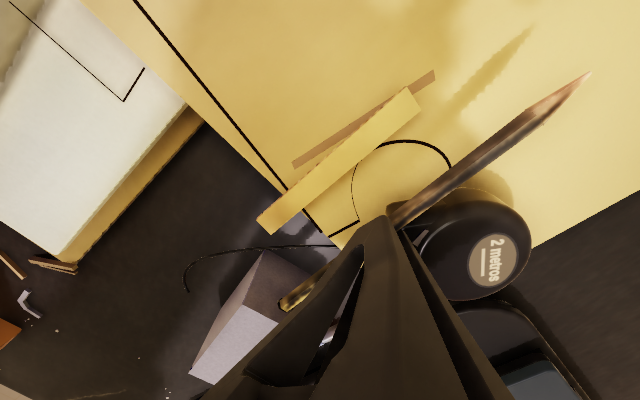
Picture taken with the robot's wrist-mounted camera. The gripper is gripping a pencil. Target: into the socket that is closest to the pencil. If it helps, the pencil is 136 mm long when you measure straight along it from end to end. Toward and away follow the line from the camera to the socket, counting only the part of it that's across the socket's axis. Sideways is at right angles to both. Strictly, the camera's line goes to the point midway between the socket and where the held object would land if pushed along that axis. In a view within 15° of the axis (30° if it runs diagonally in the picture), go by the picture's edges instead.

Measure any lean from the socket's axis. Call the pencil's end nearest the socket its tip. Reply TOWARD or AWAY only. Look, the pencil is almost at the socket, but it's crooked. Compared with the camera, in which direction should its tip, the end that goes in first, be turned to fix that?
TOWARD
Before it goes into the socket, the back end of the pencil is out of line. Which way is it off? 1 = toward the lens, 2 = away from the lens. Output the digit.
1
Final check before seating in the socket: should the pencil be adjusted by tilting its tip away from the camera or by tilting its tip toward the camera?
It should be adjusted by tilting its tip 3° toward the camera.
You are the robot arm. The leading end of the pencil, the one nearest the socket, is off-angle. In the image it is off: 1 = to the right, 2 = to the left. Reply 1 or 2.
2
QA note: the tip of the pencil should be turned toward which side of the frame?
Right
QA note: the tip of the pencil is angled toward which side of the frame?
Left
